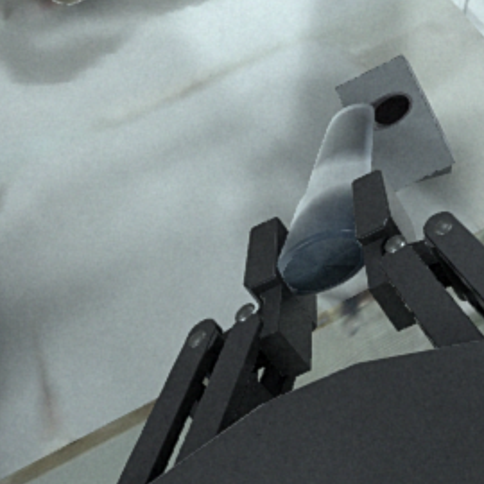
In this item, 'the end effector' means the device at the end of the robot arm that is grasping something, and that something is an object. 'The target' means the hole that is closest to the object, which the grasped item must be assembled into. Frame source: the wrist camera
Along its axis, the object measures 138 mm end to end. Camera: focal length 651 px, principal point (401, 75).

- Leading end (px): (351, 118)
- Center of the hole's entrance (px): (387, 111)
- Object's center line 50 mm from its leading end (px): (344, 151)
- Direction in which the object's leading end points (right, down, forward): [-0.03, -0.16, 0.99]
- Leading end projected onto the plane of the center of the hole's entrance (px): (356, 117)
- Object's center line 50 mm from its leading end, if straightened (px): (330, 123)

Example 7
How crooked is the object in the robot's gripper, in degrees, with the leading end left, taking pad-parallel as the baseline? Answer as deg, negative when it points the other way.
2

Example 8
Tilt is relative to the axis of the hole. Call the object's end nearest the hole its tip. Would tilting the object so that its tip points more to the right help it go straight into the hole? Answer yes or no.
yes

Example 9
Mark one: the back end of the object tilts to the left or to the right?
right

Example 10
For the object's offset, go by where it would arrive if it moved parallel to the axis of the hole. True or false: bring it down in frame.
False

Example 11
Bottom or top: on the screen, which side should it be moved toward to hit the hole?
top

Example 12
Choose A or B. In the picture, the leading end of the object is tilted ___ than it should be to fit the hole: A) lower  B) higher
B

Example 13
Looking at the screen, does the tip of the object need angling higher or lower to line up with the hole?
Lower
